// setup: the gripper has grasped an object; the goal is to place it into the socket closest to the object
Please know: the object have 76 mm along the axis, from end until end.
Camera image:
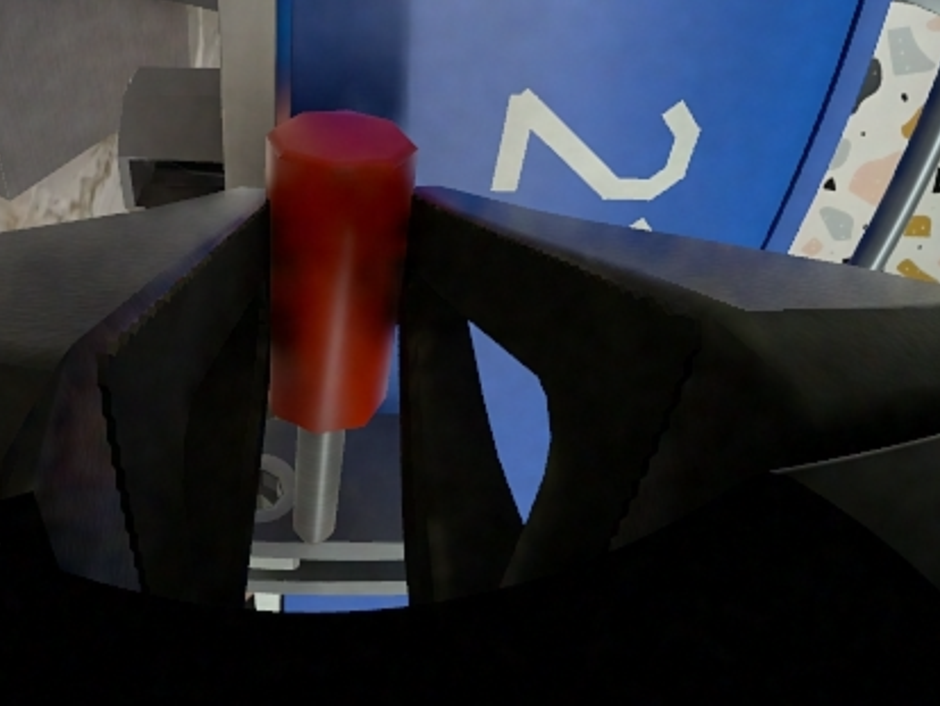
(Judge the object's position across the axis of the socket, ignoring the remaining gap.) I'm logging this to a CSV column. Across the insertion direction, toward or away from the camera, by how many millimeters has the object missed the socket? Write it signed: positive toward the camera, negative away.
15

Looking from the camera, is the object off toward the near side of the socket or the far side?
Near side

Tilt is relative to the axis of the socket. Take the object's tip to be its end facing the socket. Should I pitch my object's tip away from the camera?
Yes.

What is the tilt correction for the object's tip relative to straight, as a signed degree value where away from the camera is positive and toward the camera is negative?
+9°

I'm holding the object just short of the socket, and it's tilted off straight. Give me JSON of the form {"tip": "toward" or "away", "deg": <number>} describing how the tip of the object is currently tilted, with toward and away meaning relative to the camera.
{"tip": "toward", "deg": 9}

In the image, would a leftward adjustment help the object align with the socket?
Yes

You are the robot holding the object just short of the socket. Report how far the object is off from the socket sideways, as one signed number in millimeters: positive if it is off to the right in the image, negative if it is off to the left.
+10 mm
